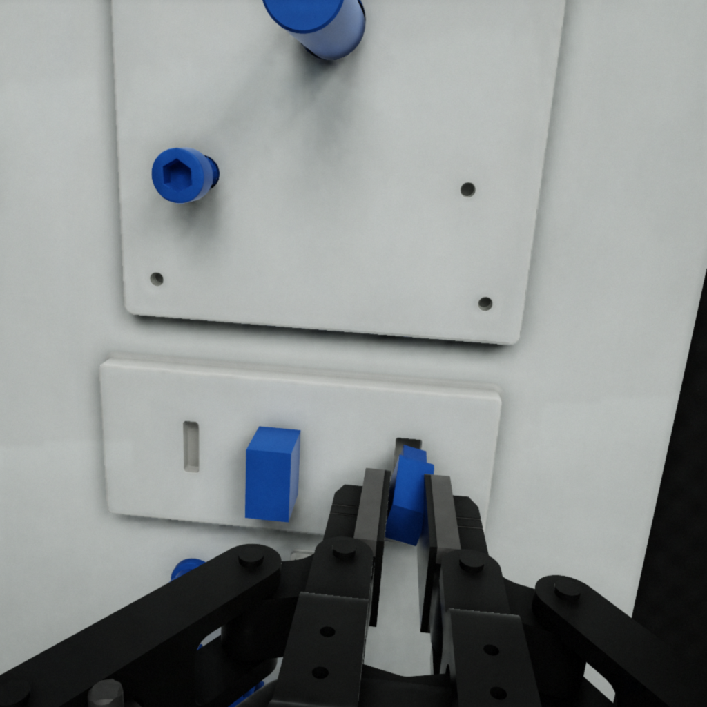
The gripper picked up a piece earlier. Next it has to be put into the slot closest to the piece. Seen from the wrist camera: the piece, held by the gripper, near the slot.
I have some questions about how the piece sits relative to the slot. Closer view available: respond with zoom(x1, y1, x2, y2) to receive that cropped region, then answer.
zoom(310, 390, 470, 550)
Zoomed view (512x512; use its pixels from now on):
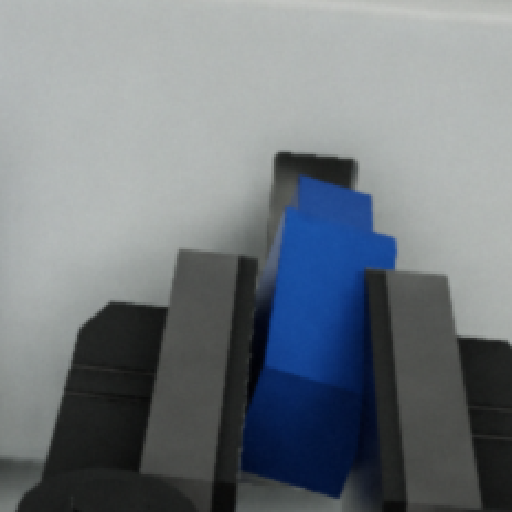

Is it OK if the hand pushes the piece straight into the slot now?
Not yet. Roll the piece 14 degrees counterclockwise, as seen from its tail end. Then guide it straight in.

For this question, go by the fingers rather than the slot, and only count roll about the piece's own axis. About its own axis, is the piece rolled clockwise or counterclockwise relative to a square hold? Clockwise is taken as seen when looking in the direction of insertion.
clockwise

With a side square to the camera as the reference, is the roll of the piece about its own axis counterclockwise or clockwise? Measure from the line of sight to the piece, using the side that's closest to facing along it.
clockwise

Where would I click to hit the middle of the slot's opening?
(308, 253)

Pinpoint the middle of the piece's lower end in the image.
(305, 273)

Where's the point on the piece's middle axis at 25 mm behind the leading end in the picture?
(301, 428)

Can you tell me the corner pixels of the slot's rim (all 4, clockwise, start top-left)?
(273, 154), (356, 160), (342, 350), (262, 344)

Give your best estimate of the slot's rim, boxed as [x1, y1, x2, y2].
[262, 154, 356, 350]

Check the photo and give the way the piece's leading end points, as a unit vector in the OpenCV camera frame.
[0.08, -0.32, 0.94]

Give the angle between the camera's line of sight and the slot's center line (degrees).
27 degrees

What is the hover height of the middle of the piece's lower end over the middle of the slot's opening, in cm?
0.37 cm

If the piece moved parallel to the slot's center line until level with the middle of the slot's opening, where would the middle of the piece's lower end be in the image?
(305, 254)

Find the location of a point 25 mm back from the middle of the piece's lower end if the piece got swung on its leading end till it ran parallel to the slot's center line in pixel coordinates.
(298, 420)
